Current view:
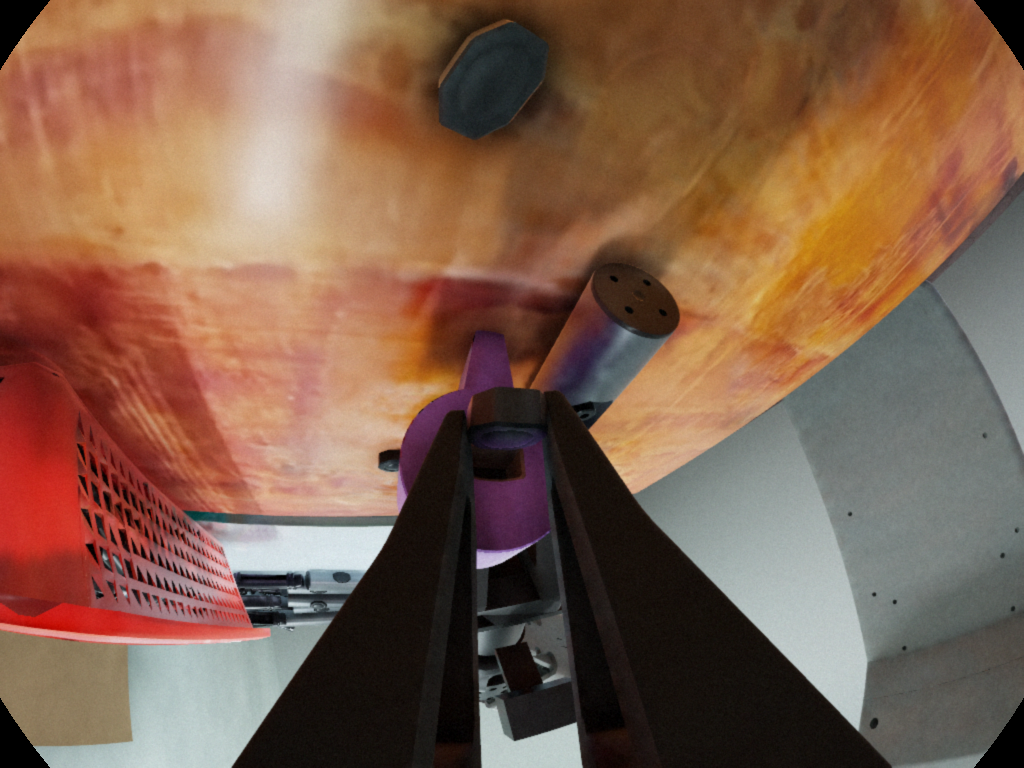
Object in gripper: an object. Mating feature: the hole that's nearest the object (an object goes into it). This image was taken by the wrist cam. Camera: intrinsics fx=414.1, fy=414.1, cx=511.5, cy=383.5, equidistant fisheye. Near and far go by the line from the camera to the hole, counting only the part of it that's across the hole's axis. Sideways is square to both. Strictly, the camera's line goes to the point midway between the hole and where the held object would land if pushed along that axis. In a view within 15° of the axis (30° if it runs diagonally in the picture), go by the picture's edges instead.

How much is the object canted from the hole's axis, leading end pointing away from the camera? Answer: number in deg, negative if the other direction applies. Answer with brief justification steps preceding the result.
If it were straight, the object would be seen about 30° from end-on
It's seen about 15° from end-on
Its tail end leans 30 - 15 = 15° toward the camera, so its leading end points away from the camera
Answer: 15
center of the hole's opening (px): [490, 463]
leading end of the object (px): [496, 435]
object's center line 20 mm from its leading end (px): [515, 410]
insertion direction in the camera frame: [-0.27, 0.54, 0.80]
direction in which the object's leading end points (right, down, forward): [-0.20, 0.33, 0.92]
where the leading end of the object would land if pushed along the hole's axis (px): [482, 460]
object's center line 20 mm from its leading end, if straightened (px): [524, 384]
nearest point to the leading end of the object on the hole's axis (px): [505, 438]
